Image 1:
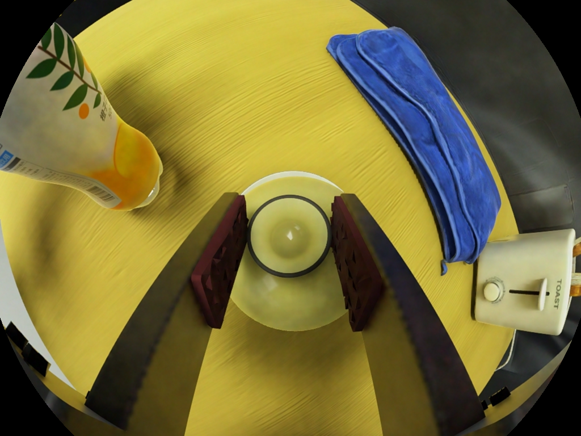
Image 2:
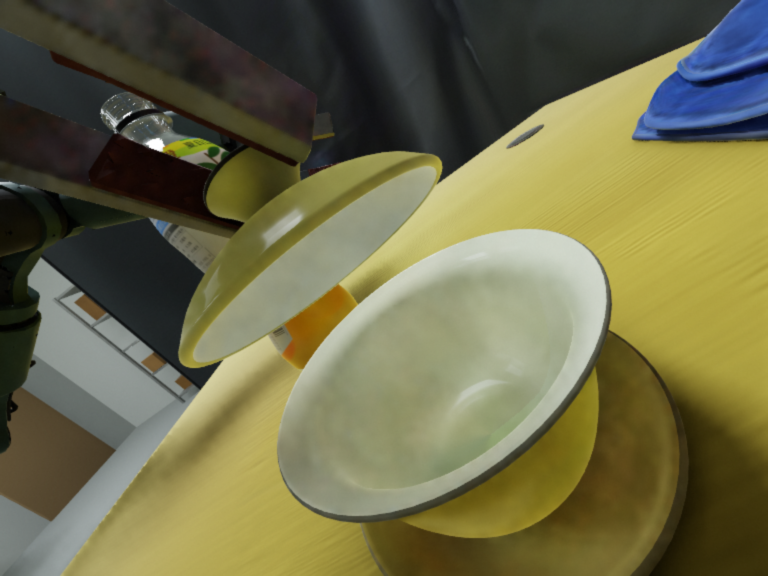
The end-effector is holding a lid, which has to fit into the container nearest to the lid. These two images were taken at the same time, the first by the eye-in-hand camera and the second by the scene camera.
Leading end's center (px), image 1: (294,249)
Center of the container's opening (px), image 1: (299,244)
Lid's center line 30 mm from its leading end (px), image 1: (288,234)
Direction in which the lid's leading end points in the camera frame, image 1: [0.08, 0.31, 0.95]
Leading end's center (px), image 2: (330,270)
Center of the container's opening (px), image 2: (410,327)
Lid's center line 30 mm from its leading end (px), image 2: (257,182)
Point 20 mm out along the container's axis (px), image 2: (367,271)
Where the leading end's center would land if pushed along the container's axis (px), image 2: (385,337)
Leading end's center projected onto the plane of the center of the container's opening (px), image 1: (285,248)

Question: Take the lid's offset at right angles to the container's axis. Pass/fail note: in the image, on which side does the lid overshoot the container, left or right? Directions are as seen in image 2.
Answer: Left

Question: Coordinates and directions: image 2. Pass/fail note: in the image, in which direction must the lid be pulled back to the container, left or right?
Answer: Right

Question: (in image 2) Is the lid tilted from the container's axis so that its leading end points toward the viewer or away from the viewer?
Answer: Toward

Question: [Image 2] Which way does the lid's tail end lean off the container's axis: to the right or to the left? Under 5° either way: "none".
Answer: none

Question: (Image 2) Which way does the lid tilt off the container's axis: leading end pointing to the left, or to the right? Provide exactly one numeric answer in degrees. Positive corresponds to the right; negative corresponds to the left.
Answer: 1.4

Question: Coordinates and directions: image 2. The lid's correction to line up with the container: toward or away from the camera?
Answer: Toward

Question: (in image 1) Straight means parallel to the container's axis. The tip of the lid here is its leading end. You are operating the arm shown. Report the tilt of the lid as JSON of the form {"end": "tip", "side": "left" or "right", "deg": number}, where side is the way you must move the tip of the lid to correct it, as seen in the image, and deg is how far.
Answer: {"end": "tip", "side": "left", "deg": 15.1}

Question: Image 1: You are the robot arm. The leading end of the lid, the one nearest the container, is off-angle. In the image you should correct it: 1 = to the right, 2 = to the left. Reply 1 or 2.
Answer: 2
